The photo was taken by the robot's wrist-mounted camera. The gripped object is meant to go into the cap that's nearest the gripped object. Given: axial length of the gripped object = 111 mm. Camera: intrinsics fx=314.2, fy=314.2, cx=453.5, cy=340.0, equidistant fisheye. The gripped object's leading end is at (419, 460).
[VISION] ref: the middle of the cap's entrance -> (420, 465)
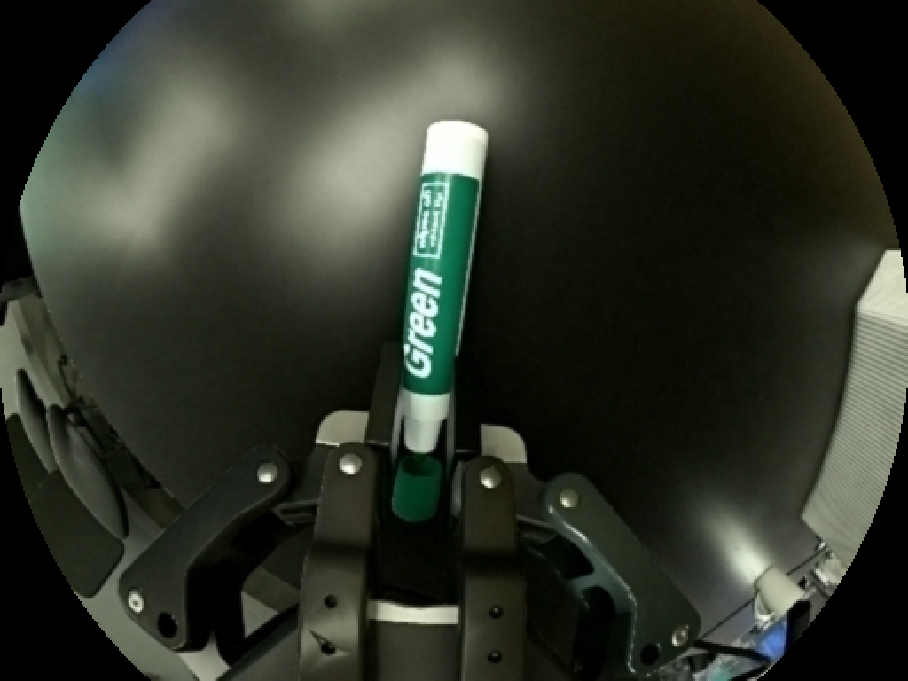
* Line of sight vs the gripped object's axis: 54 degrees
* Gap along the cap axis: 2.7 mm
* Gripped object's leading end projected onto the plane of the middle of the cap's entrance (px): (418, 466)

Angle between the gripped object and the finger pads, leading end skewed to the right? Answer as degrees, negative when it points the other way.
0

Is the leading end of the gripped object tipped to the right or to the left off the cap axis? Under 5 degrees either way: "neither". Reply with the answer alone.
neither
